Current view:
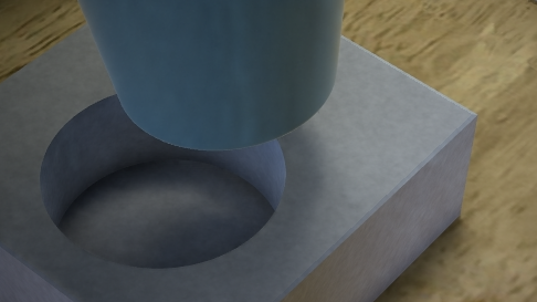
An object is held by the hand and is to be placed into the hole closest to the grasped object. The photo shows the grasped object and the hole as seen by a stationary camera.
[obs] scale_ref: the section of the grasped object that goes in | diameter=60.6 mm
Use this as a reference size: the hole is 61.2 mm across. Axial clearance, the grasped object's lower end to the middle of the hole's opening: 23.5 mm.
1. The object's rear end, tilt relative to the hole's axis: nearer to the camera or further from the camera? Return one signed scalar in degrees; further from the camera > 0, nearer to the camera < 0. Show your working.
Bottom at (228, 81)
20 mm back along its center line: (218, 15)
If it were straight, that would be at (227, 20)
The difference has a component of 5.3 px further from the camera
At about 2.91 px/mm, that's 5.3 / 2.91 = 1.8 mm
Its rear end leans asin(1.8 / 20) = 5° that way, so its bottom points nearer to the camera
Final answer: 5
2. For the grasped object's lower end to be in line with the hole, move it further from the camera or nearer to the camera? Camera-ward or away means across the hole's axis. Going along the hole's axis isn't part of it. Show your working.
Bottom at (228, 81), hole at (163, 171)
Gap along the axis ≈ 23.5 mm
Pushed straight in, it lands at (229, 147)
Its miss has a component of 21.3 px further from the camera
Scale that way ≈ 2.93 px/mm
Offset = 21.3 / 2.93 = 7.3 mm
Final answer: nearer
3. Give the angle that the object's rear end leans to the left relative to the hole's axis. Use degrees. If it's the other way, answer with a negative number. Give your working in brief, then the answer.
Bottom at (228, 81)
20 mm back along its center line: (218, 15)
If it were straight, that would be at (227, 20)
The difference has a component of 8.1 px to the left
At about 4.32 px/mm, that's 8.1 / 4.32 = 1.9 mm
Its rear end leans asin(1.9 / 20) = 5° that way, so its bottom points to the right
Final answer: 5
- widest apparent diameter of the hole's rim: 246 px
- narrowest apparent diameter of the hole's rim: 182 px
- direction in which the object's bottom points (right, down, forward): [0.05, 0.71, 0.70]
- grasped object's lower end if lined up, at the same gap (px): (158, 106)
